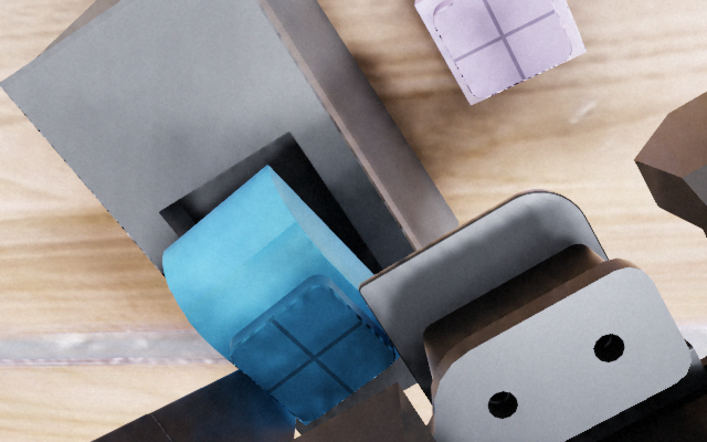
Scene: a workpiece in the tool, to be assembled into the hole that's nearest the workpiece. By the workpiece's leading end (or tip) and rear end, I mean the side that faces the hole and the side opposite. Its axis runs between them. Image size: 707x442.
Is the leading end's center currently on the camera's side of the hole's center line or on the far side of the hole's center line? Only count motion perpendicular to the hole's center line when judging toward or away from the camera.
far side

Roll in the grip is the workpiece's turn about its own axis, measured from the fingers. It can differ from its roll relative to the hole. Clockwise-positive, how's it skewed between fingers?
-8°

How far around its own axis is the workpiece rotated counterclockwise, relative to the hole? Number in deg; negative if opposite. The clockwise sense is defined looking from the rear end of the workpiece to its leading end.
8

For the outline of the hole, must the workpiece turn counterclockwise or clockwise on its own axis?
clockwise

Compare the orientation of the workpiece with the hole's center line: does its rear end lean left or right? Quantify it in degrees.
right, 1°

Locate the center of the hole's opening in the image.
(286, 256)

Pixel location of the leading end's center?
(286, 276)

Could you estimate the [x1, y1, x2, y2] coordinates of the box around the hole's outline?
[158, 131, 401, 363]

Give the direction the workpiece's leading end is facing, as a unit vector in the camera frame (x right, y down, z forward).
[-0.12, -0.42, 0.90]

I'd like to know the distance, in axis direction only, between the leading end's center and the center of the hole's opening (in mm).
4.6 mm

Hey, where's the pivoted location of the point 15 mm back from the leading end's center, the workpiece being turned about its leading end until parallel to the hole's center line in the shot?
(287, 311)

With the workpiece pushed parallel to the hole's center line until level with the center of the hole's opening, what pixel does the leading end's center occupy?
(285, 267)
